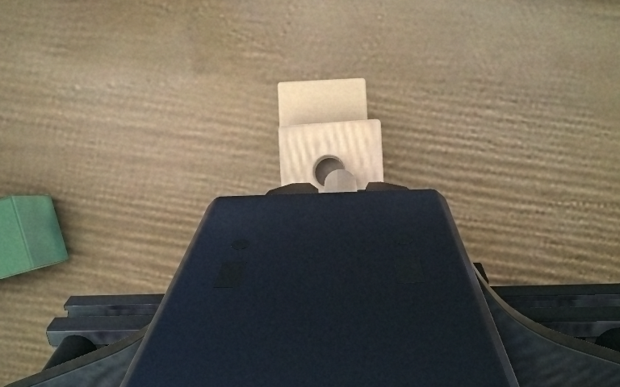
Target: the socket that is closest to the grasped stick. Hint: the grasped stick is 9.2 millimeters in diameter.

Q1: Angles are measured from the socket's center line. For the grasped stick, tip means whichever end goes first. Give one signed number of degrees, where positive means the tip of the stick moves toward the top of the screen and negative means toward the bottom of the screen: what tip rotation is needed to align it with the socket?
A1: -21.9

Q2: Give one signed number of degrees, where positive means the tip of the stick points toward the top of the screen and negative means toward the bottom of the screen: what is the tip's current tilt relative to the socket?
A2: 21.9

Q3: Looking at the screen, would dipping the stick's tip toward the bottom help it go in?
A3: Yes

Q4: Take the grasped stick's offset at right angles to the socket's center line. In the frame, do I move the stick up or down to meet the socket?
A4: up

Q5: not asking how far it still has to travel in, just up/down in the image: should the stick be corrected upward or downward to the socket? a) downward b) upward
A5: b

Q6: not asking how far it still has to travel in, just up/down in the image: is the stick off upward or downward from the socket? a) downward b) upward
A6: a

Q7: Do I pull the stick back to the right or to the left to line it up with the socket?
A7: left

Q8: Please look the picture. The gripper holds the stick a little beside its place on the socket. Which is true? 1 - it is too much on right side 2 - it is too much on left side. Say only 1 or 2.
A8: 1

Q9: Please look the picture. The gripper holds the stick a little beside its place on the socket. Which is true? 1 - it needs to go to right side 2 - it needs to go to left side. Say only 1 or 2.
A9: 2
